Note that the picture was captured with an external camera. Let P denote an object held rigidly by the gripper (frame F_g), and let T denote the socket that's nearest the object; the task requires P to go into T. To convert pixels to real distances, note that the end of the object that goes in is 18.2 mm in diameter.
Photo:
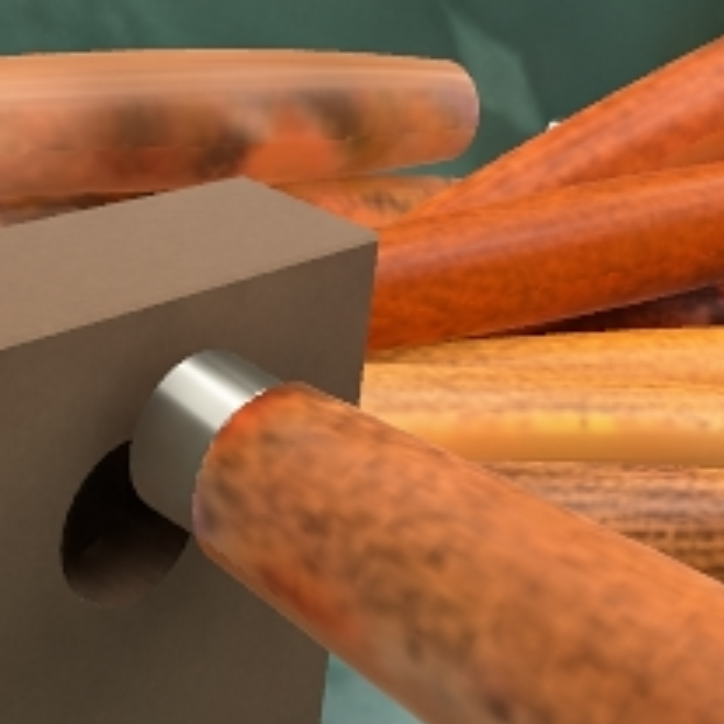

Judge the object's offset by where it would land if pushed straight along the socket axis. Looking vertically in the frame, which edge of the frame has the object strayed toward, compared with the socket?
The top edge
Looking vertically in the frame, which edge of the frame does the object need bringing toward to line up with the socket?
The bottom edge
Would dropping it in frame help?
Yes
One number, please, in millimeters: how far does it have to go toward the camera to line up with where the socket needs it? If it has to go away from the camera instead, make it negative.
-2.5 mm
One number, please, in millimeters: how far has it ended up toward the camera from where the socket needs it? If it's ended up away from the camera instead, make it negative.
+2.5 mm
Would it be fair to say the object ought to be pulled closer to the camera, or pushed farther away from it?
pushed
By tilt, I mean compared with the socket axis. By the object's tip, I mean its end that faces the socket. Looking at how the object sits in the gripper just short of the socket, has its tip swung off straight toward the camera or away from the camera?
Its tip has swung 2° toward the camera.
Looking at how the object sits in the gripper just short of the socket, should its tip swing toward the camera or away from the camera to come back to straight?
Its tip should swing 2° away from the camera.
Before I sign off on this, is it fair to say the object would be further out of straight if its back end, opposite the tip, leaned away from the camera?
Yes
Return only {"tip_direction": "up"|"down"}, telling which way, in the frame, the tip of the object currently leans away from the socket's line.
{"tip_direction": "up"}
